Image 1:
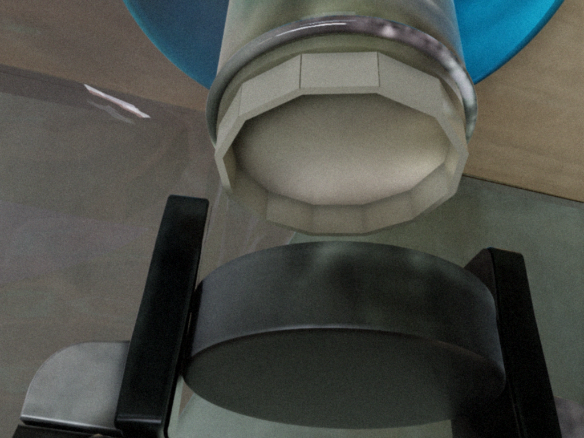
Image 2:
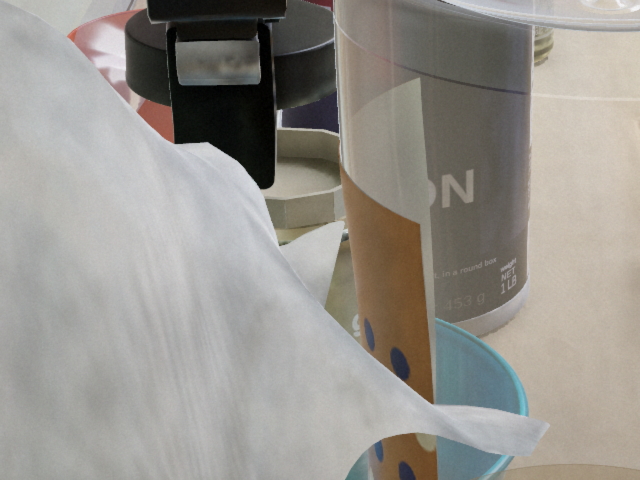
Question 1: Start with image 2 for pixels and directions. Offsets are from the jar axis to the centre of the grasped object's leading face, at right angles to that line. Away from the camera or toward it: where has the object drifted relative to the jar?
Toward it
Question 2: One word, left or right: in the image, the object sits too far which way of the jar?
left
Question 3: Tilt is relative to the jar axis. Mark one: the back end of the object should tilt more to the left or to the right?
left
